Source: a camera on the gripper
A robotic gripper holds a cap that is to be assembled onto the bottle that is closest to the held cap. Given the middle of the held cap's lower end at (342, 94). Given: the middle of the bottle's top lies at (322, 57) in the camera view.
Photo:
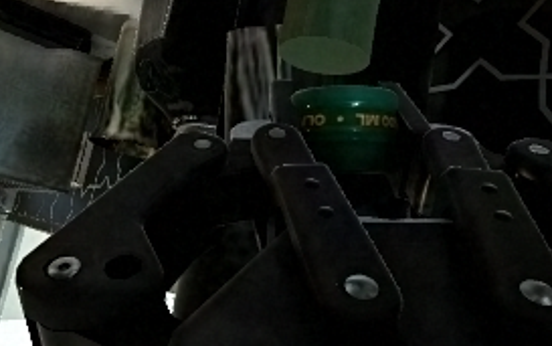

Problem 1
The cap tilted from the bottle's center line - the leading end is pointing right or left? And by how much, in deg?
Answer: 9 degrees left
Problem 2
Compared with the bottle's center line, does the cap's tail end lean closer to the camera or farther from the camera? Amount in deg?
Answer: 9 degrees farther
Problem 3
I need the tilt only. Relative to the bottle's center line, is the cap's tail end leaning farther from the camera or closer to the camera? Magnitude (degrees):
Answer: 9 degrees farther
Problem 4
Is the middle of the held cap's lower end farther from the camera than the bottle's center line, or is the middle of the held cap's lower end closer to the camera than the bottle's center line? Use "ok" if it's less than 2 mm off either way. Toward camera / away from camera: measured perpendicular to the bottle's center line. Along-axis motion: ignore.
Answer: Farther
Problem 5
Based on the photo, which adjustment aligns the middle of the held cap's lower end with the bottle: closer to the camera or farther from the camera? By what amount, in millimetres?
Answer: 14 mm closer
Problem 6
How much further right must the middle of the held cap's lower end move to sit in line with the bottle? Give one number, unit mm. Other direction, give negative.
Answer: -7
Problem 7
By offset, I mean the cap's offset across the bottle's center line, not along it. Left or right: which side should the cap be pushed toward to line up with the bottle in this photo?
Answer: left
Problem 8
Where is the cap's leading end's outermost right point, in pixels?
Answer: (397, 94)
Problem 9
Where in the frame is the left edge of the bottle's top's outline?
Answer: (277, 51)
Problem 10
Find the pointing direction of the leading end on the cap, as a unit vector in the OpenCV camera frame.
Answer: [0.02, -1.00, 0.07]
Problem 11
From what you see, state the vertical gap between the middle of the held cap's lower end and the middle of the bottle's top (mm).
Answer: 5
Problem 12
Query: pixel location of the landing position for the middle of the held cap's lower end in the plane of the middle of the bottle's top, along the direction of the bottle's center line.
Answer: (345, 78)
